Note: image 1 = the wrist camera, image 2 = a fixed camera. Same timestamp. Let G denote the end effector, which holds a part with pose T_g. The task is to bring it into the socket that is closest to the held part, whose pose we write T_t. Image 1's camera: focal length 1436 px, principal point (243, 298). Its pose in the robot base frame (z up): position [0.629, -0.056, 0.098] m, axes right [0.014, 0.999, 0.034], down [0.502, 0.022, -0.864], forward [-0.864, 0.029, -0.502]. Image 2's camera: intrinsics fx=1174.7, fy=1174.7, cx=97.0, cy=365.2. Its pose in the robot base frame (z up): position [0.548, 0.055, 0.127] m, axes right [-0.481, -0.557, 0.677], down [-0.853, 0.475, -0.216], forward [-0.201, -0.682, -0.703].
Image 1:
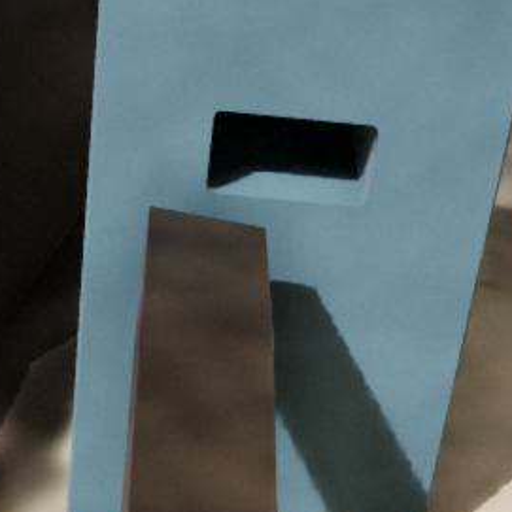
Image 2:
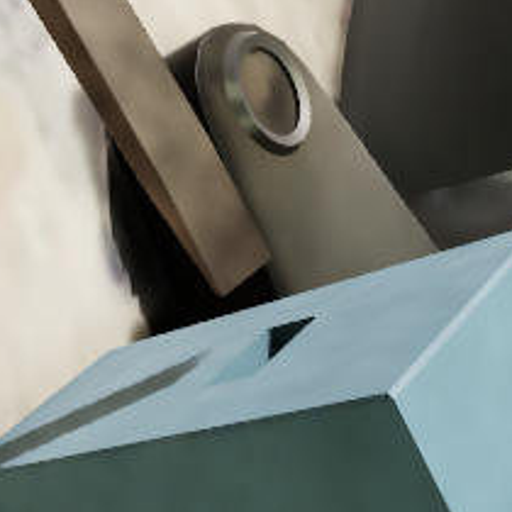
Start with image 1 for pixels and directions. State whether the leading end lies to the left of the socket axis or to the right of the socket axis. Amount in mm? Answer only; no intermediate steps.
Left, 7.5 mm
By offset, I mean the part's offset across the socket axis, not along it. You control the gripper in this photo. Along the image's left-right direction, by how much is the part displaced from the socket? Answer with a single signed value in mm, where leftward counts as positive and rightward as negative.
+7.5 mm
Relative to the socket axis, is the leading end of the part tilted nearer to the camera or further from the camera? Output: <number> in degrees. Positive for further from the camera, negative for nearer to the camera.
-5
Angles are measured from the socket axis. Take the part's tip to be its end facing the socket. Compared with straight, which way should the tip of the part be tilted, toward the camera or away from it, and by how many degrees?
Away from the camera, 5°
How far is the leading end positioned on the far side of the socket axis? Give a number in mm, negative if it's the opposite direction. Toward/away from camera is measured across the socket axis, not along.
2.0
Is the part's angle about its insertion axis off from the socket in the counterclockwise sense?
No.
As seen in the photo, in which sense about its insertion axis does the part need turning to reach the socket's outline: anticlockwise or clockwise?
anticlockwise
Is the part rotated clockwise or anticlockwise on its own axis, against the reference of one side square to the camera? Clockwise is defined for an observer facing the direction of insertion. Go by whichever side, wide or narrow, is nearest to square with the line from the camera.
Clockwise
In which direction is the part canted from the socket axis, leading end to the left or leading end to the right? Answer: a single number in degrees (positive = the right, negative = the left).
1
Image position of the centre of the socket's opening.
(291, 159)
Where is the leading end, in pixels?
(207, 219)
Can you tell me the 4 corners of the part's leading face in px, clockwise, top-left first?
(150, 204), (265, 226), (263, 234), (148, 213)
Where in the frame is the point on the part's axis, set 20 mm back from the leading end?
(202, 363)
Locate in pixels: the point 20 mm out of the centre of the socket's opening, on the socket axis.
(302, 270)
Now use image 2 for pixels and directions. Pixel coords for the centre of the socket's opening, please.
(261, 350)
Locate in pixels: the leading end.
(246, 277)
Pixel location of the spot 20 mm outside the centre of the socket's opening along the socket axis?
(180, 197)
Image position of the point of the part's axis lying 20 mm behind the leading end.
(159, 133)
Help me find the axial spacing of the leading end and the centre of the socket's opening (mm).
6.9 mm
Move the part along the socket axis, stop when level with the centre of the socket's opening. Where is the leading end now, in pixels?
(272, 327)
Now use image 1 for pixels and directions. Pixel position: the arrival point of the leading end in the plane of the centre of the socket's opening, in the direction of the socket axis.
(207, 184)
